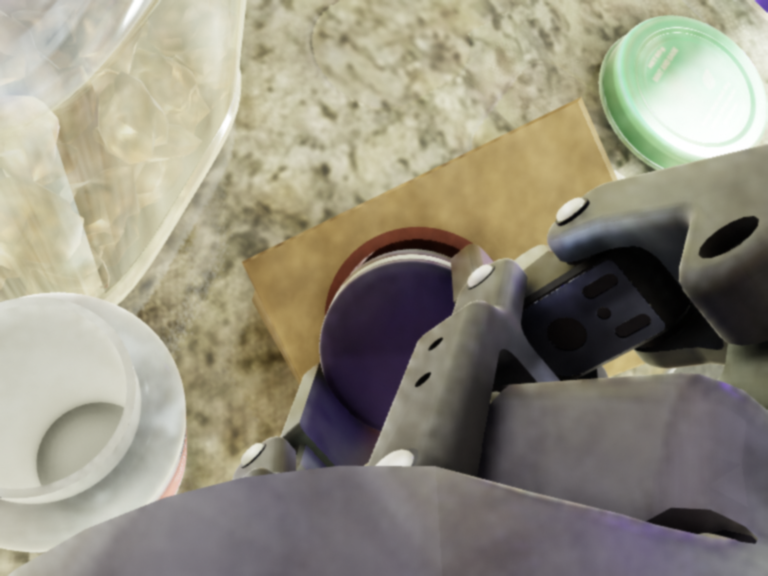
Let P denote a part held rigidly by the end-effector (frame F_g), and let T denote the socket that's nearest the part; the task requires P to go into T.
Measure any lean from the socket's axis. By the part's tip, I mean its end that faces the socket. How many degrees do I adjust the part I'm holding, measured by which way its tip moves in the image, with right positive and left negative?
8°

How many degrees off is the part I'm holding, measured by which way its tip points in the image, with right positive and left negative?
-8°

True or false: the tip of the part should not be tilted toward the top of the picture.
True
